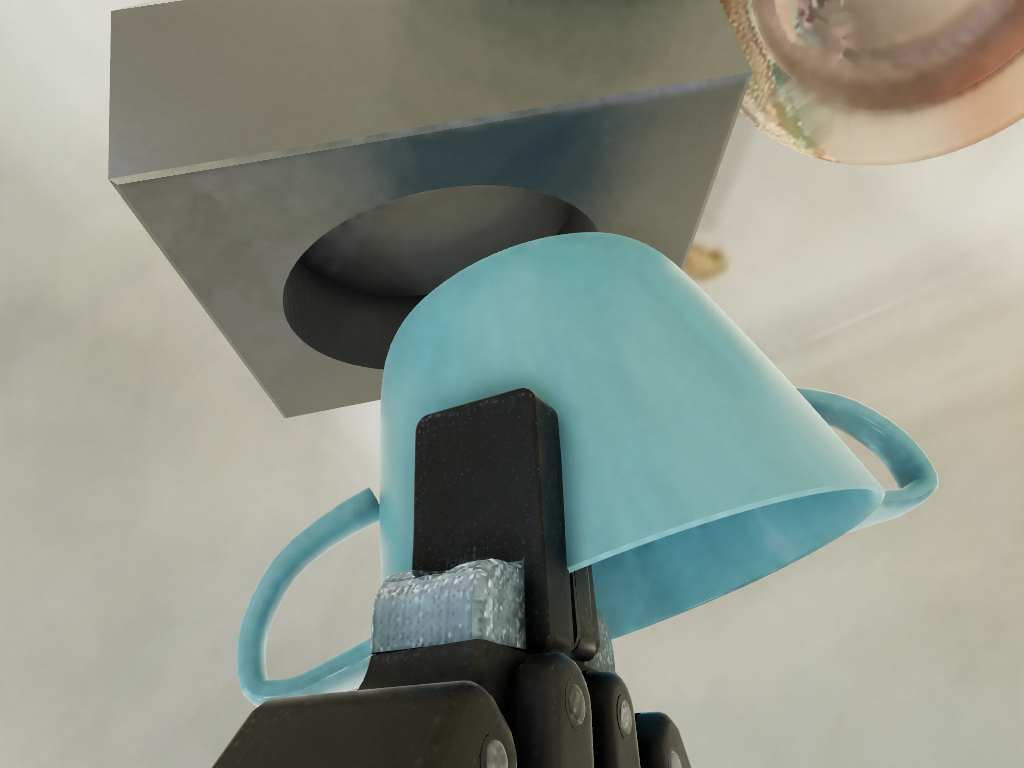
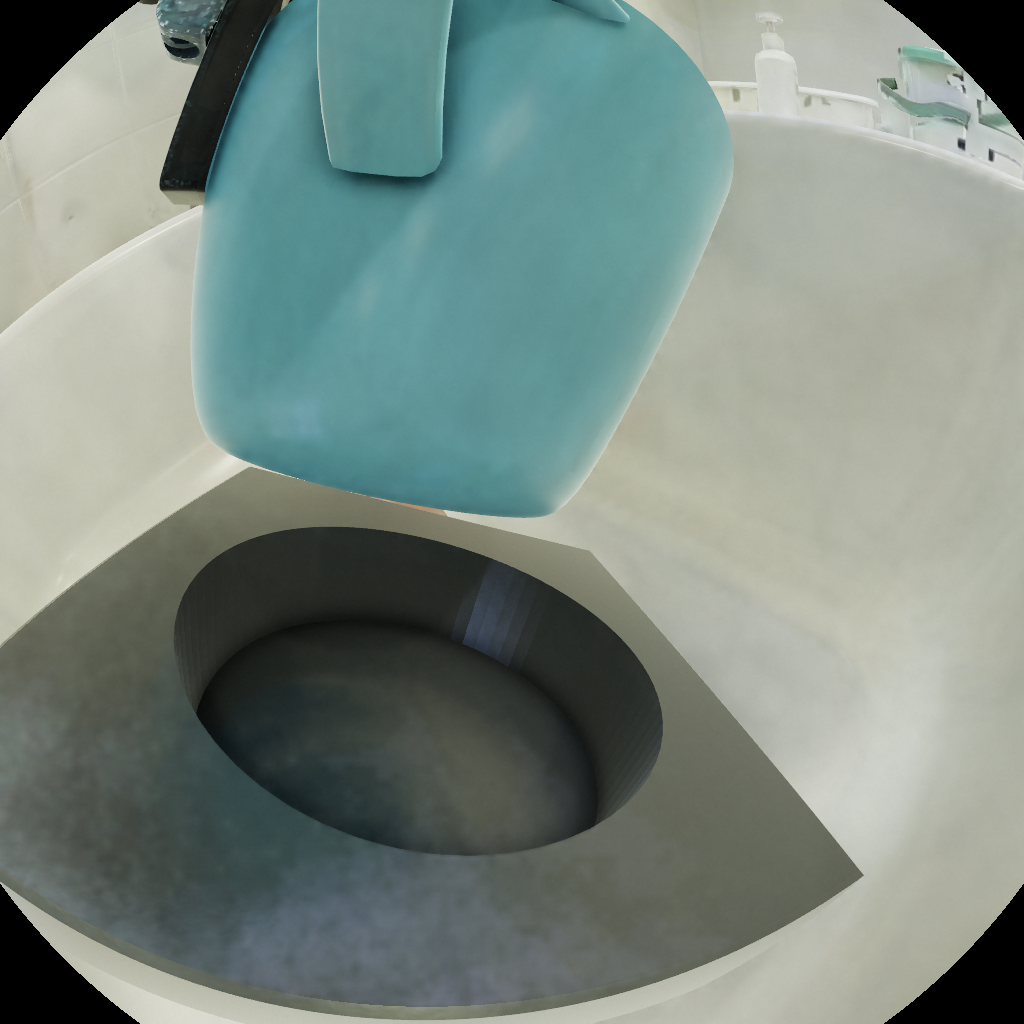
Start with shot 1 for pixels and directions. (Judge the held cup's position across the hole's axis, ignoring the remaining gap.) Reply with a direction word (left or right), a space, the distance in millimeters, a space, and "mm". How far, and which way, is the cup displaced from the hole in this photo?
right 16.7 mm
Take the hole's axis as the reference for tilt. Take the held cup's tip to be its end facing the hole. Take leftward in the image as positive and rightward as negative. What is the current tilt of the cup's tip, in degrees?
7°
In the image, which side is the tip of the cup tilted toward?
Left
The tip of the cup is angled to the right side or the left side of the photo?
It is angled to the left side.
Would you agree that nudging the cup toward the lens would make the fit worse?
Yes
